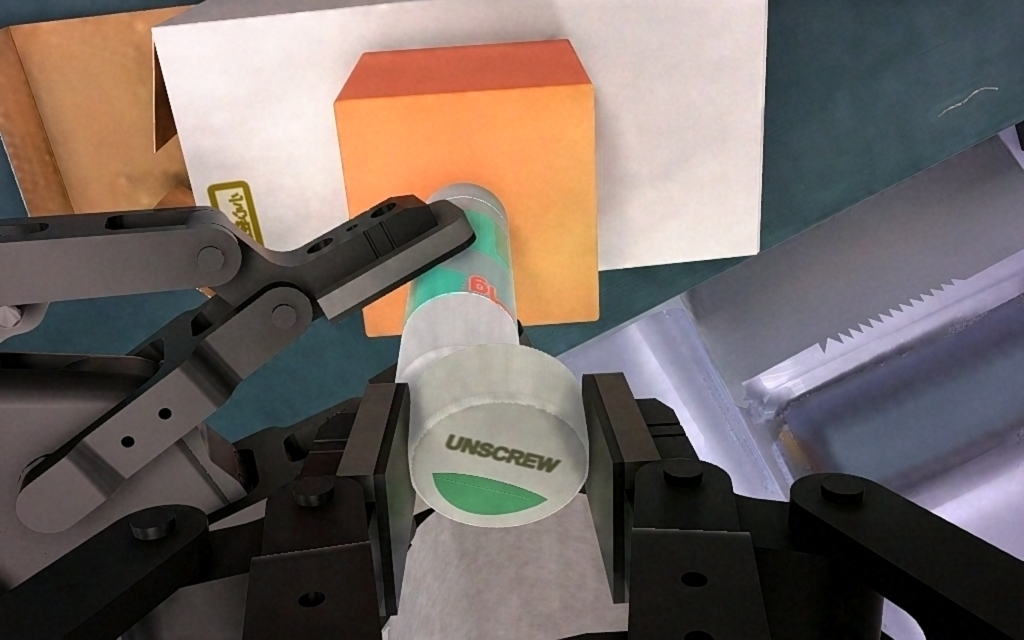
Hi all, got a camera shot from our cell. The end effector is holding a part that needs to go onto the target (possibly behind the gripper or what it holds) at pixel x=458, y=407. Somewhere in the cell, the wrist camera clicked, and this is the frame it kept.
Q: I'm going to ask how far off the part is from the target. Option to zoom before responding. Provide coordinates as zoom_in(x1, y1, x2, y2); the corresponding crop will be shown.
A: zoom_in(220, 170, 630, 580)
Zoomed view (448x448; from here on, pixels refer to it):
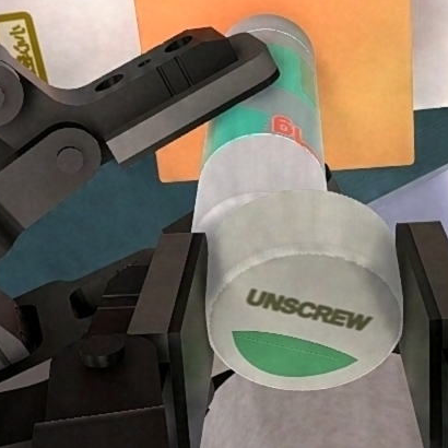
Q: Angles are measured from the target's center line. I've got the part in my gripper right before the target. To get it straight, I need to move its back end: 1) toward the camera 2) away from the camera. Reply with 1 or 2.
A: 1
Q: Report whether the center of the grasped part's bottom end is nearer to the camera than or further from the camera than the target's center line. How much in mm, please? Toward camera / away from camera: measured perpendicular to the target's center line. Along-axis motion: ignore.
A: 2.2 mm nearer
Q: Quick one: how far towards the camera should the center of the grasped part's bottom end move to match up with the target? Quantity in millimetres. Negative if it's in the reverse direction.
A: -2.2
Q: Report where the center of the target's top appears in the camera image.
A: (260, 259)
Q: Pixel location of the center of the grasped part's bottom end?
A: (302, 264)
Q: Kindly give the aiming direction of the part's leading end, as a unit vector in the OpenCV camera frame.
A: [-0.04, -0.60, 0.80]
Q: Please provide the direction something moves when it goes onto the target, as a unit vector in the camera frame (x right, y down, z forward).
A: [-0.03, -0.45, 0.89]
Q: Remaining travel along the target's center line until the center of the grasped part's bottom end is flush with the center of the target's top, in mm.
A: 5.0 mm
